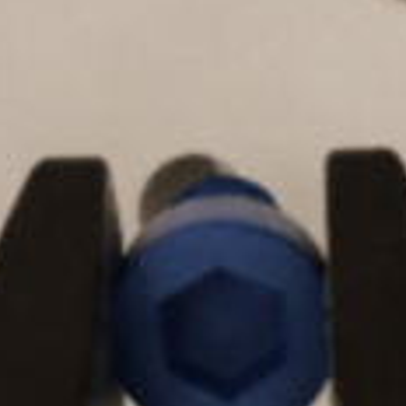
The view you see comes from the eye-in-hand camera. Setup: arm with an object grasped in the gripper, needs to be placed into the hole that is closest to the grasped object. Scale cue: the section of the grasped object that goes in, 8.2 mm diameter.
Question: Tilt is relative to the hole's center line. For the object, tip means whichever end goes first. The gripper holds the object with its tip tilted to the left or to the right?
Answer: The tip is tilted to the right.
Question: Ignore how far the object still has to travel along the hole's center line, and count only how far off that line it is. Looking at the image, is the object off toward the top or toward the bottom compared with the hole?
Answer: It's off toward the top of the image.
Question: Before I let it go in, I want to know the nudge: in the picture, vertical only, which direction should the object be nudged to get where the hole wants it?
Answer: Down
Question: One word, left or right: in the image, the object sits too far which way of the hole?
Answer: left
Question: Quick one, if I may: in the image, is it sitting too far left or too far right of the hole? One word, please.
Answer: left
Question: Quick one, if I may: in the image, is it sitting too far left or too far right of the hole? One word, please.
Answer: left
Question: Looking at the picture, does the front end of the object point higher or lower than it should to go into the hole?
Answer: higher
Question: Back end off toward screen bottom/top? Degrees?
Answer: Toward screen bottom, 4°
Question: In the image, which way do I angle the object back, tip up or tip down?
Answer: Tip down
